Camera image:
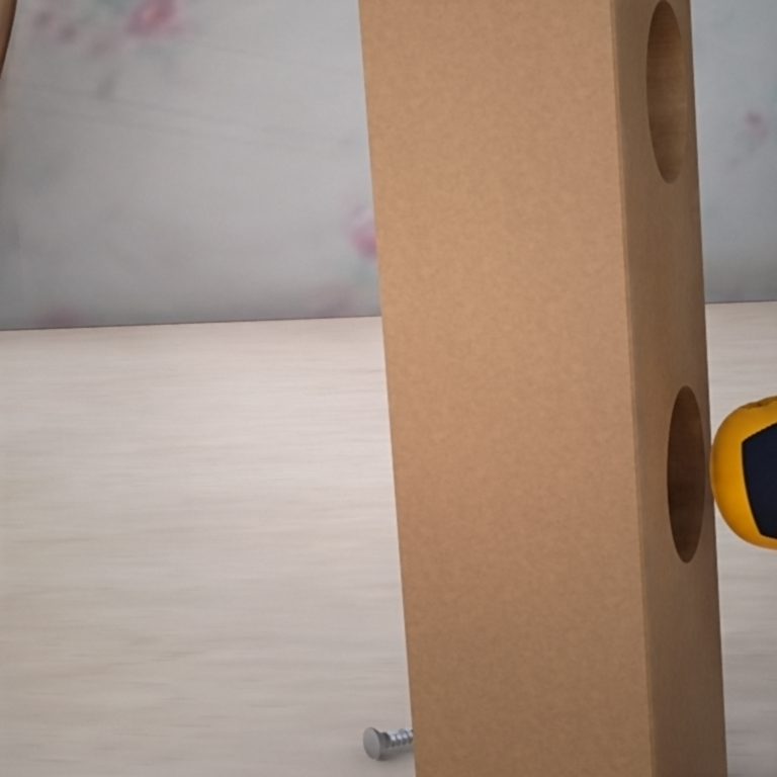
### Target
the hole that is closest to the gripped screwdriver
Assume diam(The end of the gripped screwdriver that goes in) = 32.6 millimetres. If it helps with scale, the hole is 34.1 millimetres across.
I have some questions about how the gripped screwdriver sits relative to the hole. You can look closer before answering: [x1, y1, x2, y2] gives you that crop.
[447, 330, 777, 660]
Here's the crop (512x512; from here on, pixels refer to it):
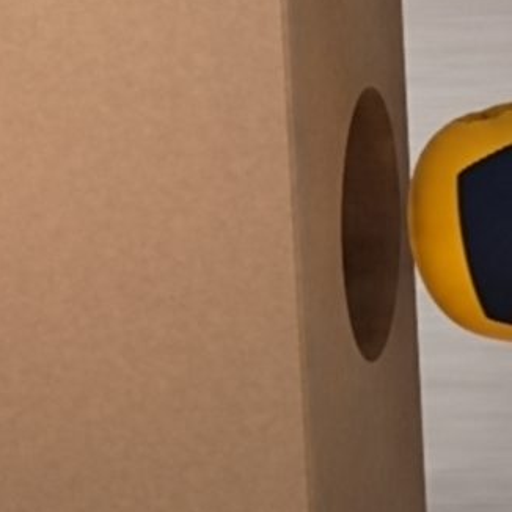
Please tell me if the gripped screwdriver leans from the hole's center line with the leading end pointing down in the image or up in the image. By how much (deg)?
Down, 7 degrees
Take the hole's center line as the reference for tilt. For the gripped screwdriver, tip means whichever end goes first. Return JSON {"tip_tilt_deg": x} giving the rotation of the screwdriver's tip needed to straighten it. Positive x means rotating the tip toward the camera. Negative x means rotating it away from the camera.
{"tip_tilt_deg": 9}
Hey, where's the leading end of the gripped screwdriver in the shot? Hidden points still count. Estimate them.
[421, 234]
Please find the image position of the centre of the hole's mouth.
[371, 224]
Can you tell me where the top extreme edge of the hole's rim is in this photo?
[372, 86]
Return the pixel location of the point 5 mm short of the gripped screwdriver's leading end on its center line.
[460, 229]
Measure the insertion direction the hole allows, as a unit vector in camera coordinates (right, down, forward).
[-0.94, 0.01, 0.35]
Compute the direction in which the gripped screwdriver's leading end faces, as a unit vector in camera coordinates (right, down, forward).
[-0.87, 0.14, 0.48]
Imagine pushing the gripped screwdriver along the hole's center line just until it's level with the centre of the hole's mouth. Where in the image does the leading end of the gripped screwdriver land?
[367, 234]
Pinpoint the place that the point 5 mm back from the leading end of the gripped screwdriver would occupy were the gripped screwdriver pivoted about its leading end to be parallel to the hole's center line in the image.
[462, 234]
